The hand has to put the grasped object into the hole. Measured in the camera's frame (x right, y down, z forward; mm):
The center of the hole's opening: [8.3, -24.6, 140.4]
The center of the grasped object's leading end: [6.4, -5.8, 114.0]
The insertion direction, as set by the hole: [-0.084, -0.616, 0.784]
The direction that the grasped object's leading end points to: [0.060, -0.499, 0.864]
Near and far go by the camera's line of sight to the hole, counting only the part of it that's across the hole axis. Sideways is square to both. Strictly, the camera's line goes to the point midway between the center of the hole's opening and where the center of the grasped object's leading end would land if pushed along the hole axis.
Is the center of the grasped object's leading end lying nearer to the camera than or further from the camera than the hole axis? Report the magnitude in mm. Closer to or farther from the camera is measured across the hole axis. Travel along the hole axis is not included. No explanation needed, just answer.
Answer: Nearer, 2.6 mm

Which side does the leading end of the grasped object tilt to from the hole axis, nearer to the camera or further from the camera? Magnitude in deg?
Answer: Further, 10°

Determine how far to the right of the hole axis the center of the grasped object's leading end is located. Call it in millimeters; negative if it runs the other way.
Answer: -4.1

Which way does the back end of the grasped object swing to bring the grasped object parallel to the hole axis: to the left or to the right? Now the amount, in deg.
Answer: Right, 6°
